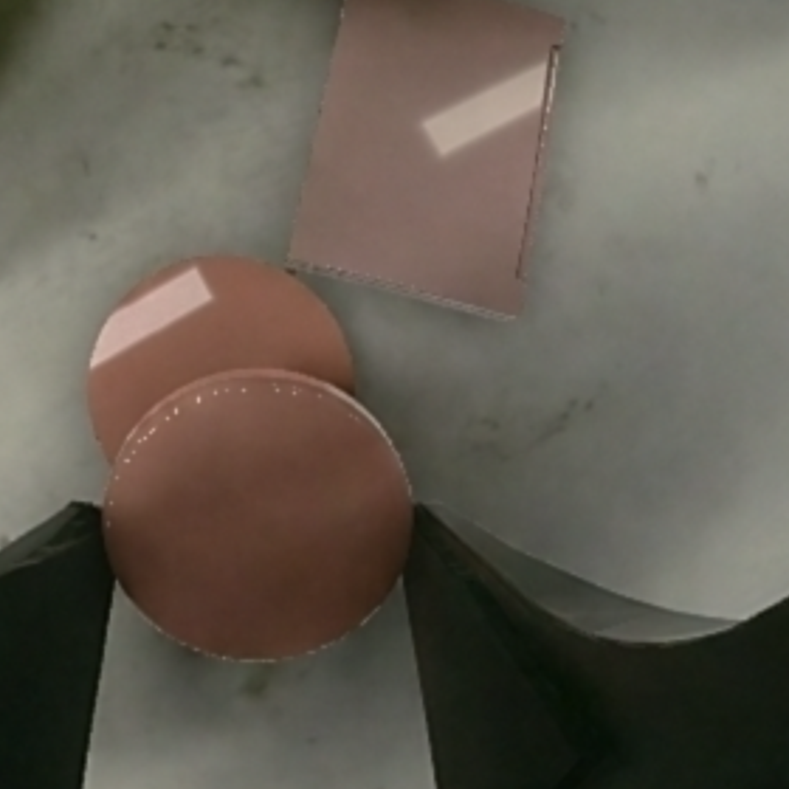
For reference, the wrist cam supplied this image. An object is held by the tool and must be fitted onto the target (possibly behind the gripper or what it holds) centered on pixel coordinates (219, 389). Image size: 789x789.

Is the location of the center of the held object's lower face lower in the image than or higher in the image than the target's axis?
Lower

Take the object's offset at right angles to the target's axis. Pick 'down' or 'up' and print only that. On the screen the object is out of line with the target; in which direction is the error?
down

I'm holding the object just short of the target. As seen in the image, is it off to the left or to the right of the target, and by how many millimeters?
To the right, 7.9 mm

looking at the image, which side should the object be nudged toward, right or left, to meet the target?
left

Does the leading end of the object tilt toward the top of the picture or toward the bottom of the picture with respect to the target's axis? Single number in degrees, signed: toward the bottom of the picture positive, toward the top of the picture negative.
-13
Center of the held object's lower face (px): [257, 515]
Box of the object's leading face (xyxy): [108, 368, 405, 641]
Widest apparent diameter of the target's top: 271 px
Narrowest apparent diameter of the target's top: 266 px
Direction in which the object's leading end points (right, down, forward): [0.02, -0.25, 0.97]
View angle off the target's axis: 3°
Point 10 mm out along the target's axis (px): [217, 390]

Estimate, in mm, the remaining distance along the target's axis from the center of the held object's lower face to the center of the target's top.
Hard to tell from nearly end-on: about 4 to 21 mm. A side view would help.
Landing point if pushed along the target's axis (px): [257, 501]
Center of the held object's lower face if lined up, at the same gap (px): [215, 391]
